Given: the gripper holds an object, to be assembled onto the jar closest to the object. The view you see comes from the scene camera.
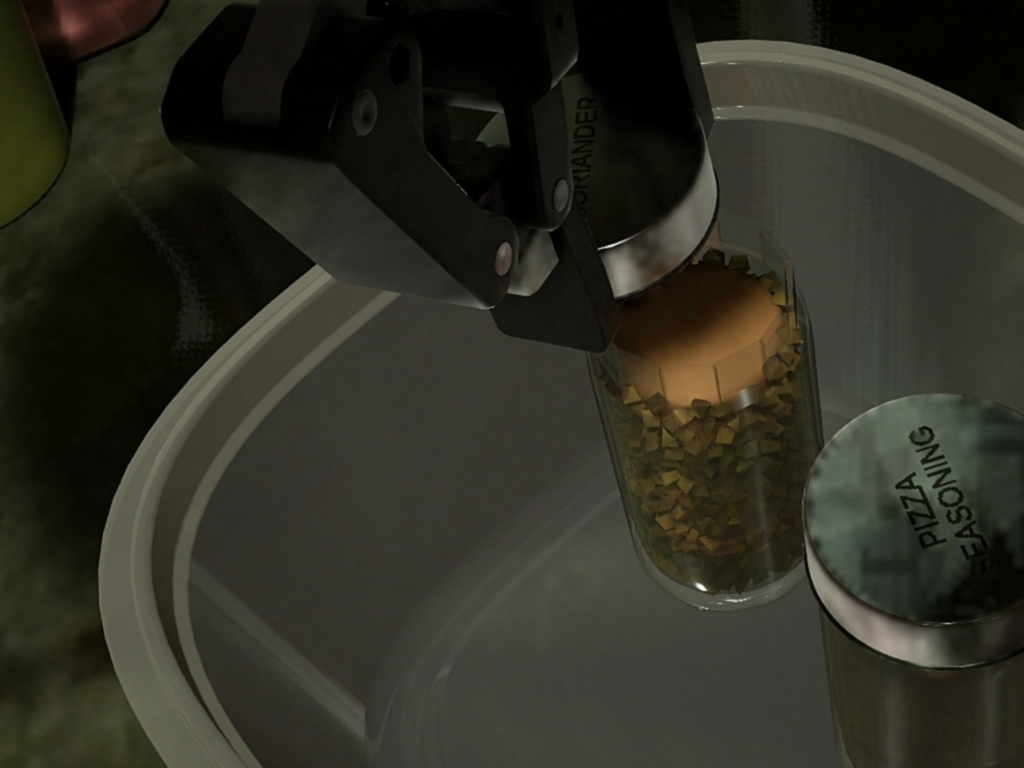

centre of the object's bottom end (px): x=598, y=212
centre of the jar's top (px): x=688, y=286
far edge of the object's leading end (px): x=582, y=126
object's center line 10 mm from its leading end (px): x=587, y=175
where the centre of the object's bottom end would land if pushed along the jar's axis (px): x=602, y=228

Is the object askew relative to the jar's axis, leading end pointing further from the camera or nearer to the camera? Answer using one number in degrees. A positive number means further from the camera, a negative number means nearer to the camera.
-1

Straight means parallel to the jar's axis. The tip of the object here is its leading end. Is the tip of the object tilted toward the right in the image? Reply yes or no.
yes

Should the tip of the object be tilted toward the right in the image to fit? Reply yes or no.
no

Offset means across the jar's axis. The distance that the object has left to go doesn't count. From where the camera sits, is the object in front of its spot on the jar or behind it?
behind

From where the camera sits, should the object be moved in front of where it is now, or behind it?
in front

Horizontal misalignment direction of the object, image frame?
left

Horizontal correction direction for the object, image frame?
right
